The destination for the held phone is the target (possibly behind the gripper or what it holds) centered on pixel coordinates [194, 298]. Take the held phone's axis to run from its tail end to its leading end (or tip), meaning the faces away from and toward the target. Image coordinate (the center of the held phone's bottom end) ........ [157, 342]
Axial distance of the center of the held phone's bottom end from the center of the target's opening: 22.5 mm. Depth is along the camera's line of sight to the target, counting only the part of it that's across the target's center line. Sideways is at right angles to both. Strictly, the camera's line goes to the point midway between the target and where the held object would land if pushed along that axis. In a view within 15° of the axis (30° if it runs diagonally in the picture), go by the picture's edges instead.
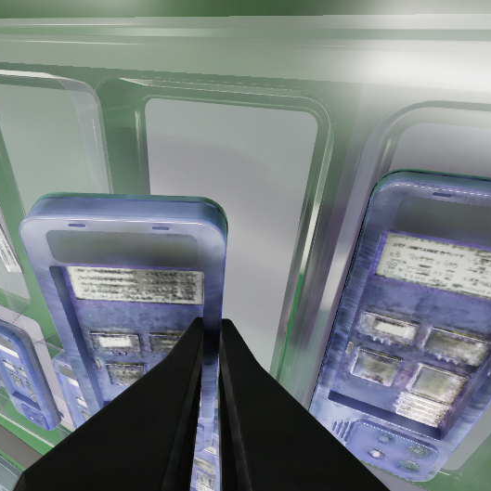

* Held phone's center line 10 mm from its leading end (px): [153, 364]
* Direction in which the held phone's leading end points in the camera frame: [0.06, -0.66, 0.75]
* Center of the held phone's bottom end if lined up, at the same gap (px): [166, 330]
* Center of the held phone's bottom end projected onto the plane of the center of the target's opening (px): [185, 310]
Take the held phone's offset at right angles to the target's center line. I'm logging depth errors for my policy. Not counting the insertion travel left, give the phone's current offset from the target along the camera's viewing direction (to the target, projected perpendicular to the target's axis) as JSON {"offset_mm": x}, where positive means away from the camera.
{"offset_mm": 9.6}
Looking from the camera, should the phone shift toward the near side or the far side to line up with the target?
Near side
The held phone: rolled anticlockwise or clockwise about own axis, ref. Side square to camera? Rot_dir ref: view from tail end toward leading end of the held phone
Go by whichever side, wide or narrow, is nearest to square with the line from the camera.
Anticlockwise
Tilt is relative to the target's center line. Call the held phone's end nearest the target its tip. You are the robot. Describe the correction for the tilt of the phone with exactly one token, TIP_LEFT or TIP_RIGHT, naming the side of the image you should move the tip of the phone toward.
TIP_RIGHT
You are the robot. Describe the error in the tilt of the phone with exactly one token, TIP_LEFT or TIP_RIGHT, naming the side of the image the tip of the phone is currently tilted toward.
TIP_LEFT
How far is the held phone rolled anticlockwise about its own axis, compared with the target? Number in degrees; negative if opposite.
-1
